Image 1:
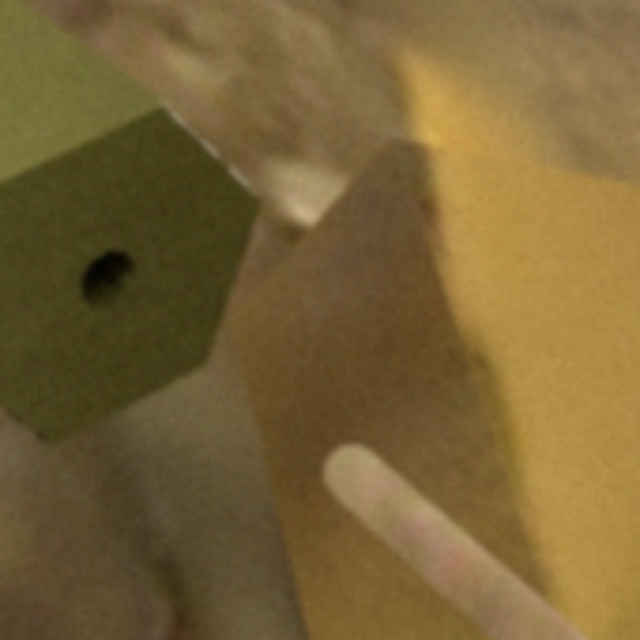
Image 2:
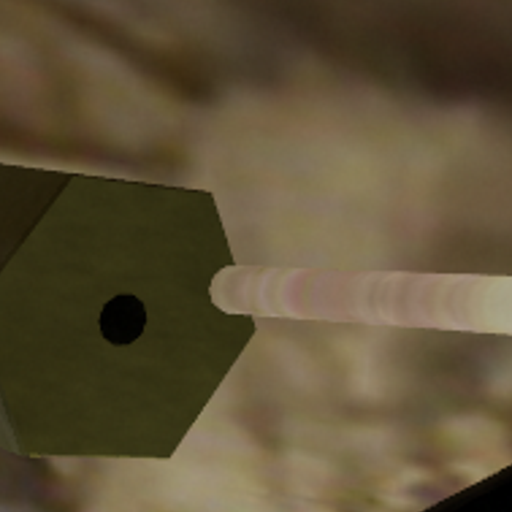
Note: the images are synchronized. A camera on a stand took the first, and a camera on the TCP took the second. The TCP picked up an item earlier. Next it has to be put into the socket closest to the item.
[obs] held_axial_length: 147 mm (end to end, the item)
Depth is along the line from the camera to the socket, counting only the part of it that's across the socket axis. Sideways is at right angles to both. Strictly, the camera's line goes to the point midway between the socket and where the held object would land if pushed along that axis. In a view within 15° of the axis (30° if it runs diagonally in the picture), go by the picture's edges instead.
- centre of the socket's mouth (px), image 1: [108, 279]
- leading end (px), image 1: [334, 457]
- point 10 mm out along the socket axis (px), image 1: [180, 342]
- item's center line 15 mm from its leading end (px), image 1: [484, 590]
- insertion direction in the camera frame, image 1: [-0.52, -0.35, 0.78]
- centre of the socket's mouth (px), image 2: [123, 319]
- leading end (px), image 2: [222, 288]
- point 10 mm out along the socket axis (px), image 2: [178, 333]
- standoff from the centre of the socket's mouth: 22.3 mm
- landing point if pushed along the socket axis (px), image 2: [92, 262]
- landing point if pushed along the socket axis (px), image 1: [161, 307]

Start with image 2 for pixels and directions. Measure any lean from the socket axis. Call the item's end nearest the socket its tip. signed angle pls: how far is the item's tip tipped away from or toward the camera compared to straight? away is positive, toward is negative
+2°

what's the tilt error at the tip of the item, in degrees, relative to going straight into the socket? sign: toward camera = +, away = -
-2°

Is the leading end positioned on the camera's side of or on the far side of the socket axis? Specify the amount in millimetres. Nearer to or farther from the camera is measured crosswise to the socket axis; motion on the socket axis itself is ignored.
camera's side, 4.5 mm

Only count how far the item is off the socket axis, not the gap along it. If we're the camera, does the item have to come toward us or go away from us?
away from us

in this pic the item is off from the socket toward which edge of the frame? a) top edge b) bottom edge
a

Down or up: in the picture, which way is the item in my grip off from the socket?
up

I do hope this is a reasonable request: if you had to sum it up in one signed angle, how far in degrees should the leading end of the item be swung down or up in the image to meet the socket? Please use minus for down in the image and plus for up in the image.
+4°

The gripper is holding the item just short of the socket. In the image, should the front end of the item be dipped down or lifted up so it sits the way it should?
up

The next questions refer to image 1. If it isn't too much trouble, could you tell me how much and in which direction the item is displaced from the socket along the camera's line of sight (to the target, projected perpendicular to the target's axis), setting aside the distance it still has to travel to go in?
6.2 mm away from the camera
